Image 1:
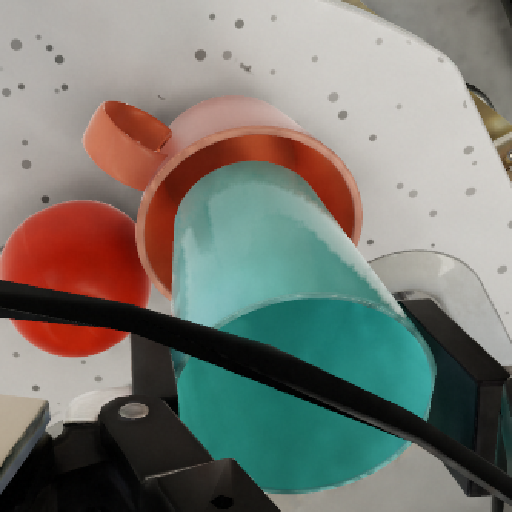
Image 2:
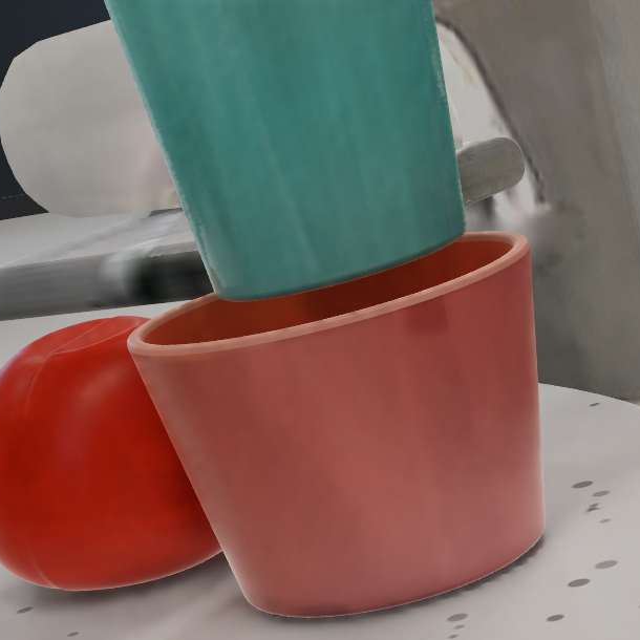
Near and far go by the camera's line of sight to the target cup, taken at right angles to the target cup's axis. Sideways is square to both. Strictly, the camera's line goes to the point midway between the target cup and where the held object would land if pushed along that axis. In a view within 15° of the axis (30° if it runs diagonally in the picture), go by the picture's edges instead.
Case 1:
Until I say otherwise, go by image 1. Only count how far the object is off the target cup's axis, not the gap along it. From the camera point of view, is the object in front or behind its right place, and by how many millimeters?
In front, 4 mm
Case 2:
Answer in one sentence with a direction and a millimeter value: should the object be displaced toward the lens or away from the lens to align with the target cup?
It should be displaced 4 mm away from the lens.
